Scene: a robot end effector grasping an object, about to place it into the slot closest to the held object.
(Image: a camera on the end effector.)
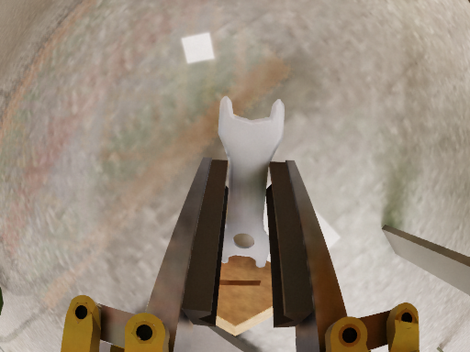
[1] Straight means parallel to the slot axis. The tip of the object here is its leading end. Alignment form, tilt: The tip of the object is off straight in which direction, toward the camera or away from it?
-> The tip is off straight by 8° toward the camera.
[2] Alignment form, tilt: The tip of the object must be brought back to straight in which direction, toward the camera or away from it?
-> The tip must be brought back 8° away from the camera.
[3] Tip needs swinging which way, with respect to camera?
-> Away from the camera.
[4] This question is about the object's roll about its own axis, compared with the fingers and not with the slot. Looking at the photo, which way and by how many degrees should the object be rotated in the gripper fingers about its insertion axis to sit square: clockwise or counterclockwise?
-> counterclockwise, 6°
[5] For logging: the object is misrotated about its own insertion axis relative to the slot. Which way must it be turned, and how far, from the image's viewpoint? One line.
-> counterclockwise 7 degrees
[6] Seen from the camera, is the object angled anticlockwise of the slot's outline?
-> No
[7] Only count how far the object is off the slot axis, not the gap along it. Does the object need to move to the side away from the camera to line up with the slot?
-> No
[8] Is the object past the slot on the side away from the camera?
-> Yes
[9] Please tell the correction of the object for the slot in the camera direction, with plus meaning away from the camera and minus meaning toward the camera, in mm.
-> -10 mm
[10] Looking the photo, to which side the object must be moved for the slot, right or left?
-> Left
